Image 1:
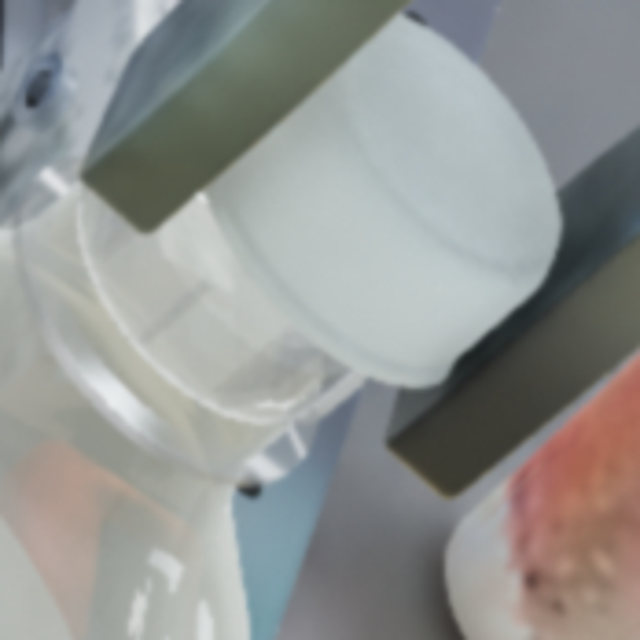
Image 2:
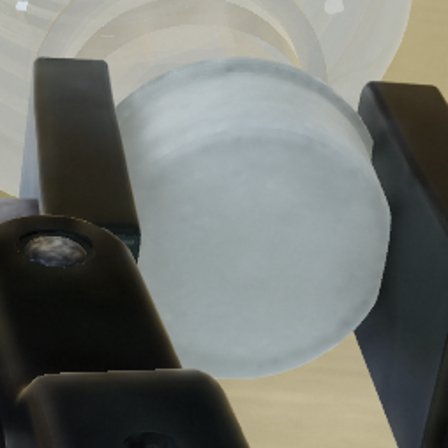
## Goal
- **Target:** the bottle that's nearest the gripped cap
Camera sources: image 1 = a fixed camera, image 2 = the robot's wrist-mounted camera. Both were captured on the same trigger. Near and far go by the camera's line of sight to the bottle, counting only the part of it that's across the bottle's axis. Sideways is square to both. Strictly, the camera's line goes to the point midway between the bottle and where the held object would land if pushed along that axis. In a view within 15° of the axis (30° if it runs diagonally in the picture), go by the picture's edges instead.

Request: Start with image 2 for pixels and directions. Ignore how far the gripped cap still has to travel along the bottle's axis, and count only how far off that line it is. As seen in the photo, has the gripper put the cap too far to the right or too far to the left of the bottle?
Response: It has put it too far to the right.
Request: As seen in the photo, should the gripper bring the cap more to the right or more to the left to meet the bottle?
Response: It should bring it more to the left.
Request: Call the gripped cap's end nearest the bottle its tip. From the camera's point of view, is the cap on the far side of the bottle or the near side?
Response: The far side
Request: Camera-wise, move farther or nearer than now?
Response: Nearer
